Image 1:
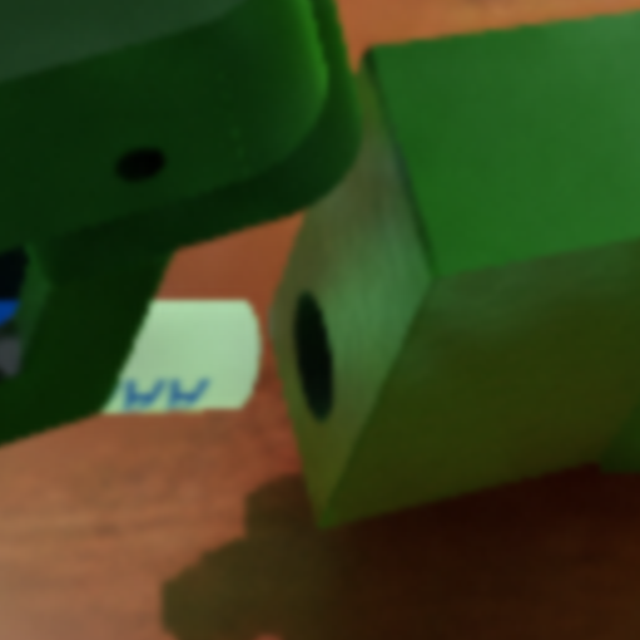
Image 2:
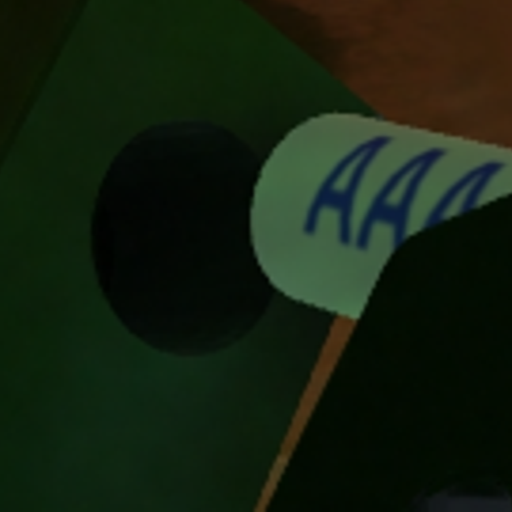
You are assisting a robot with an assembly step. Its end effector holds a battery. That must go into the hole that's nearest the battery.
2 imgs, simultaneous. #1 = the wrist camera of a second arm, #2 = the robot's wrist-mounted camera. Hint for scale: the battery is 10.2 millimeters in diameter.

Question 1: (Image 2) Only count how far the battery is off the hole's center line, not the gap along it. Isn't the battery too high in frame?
Yes

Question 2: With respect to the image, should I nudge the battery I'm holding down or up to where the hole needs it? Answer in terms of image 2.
down

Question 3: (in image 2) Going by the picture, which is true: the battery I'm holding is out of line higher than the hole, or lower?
higher

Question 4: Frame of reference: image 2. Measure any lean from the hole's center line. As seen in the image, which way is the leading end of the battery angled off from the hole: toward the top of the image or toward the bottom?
top

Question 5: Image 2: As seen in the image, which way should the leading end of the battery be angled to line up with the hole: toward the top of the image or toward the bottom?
bottom

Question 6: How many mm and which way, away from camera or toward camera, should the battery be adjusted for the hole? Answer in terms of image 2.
4.7 mm toward the camera.

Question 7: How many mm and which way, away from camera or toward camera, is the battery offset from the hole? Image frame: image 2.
4.7 mm away from the camera.

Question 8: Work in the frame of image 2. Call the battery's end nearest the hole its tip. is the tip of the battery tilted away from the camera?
yes

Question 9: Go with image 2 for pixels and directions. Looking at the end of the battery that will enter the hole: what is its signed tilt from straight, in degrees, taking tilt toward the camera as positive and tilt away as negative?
-3°
